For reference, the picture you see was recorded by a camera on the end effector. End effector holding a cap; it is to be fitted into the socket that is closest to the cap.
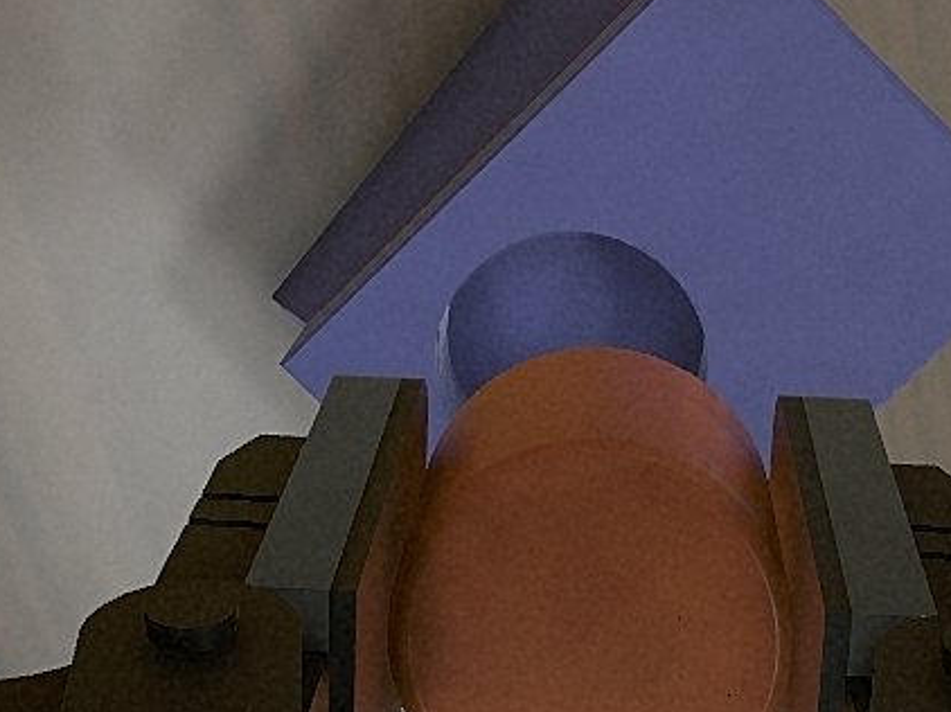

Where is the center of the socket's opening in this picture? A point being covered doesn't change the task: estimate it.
[570, 365]
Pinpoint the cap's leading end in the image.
[596, 517]
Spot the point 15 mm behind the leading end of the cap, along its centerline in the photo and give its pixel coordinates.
[592, 590]
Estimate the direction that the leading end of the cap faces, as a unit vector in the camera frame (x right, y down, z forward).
[0.00, -0.15, 0.99]
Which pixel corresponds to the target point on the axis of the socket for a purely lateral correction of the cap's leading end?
[530, 644]
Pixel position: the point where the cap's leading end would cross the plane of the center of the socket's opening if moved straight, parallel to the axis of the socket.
[614, 280]
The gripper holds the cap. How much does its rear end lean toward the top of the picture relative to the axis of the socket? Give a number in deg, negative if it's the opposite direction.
-1
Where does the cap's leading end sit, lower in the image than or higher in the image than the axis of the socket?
Higher
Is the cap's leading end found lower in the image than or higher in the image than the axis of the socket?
Higher
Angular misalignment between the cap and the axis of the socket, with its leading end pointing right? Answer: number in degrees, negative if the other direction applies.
-1
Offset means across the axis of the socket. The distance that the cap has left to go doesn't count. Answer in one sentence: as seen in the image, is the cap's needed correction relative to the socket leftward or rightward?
Its needed correction is leftward.
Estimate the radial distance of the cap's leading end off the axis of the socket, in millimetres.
11.6
